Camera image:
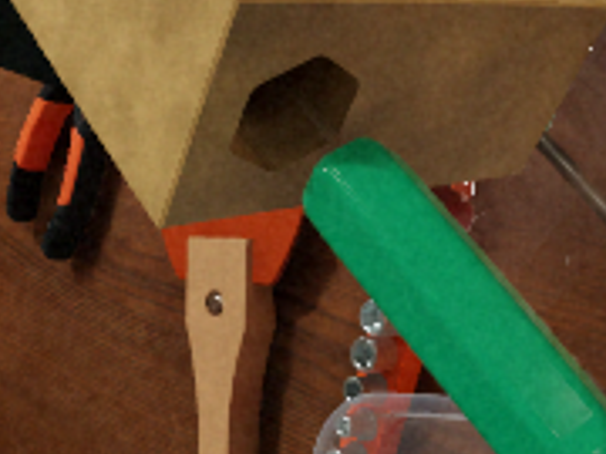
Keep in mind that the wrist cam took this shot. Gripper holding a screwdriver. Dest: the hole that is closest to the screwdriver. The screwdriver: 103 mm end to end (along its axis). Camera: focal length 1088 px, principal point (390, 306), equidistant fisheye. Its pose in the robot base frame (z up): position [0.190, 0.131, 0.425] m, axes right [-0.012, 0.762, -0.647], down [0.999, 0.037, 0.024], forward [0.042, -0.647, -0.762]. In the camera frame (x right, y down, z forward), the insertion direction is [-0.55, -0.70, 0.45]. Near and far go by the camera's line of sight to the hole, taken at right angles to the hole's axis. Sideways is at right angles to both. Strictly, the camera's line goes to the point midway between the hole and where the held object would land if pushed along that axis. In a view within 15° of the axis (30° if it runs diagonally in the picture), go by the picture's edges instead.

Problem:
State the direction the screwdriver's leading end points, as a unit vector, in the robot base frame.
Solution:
[-0.68, -0.73, 0.01]

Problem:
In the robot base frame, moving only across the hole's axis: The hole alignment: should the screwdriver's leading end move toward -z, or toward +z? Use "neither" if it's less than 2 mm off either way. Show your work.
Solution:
Move to the right ≈ 0.1 mm, along [-0.65, 0.59, -0.48]
Move further from the camera ≈ -1.8 mm, along [0.35, -0.32, -0.88]
z: 0.1 × -0.48 + -1.8 × -0.88 = 1.5 mm
=> neither

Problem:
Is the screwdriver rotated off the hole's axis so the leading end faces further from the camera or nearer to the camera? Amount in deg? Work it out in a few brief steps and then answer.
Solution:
Leading end at (339, 168)
30 mm back along its center line: (514, 380)
If it were straight, that would be at (513, 378)
The difference has a component of 1.7 px further from the camera
At about 3.64 px/mm, that's 1.7 / 3.64 = 0.5 mm
Its tail end leans asin(0.5 / 30) = 1° that way, so its leading end points nearer to the camera
=> Nearer, 1°

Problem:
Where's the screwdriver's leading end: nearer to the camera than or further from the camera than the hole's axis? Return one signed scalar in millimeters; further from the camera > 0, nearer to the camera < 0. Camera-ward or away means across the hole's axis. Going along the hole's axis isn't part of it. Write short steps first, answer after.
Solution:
Leading end at (339, 168), hole at (296, 115)
Gap along the axis ≈ 7.6 mm
Pushed straight in, it lands at (302, 123)
Its miss has a component of 10.0 px further from the camera
Scale that way ≈ 5.63 px/mm
Offset = 10.0 / 5.63 = 1.8 mm
=> +1.8
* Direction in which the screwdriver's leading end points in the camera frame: [-0.56, -0.71, 0.44]
